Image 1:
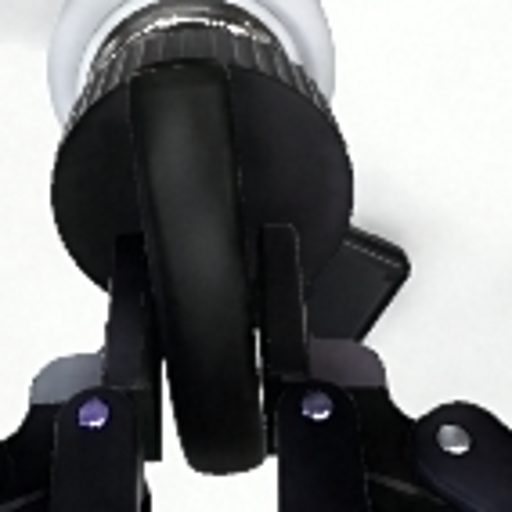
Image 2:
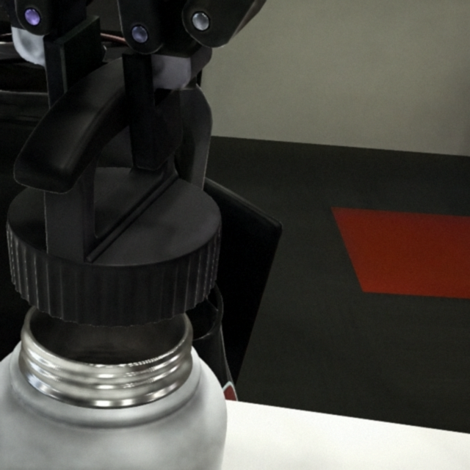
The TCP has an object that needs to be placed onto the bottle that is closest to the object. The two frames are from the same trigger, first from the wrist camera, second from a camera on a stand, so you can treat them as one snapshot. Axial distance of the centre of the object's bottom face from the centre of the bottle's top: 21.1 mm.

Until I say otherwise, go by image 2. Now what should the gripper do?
Swing the object's back end 4 deg to the far side, pivoting on its leading end. Shift the object 1.5 mm left and 2.3 mm to the far side. Then guide it straight on.
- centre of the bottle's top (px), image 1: [190, 120]
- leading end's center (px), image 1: [200, 156]
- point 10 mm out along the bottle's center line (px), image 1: [190, 135]
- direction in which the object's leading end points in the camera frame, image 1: [0.00, -0.48, 0.88]
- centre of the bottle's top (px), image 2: [108, 320]
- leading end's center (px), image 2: [115, 270]
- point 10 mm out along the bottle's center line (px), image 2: [109, 295]
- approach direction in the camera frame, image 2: [-0.10, 0.90, 0.42]
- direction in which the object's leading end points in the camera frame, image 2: [-0.07, 0.87, 0.48]
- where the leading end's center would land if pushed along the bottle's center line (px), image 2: [112, 324]
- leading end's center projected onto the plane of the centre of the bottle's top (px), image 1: [199, 124]

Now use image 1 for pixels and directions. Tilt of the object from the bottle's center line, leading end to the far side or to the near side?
near side
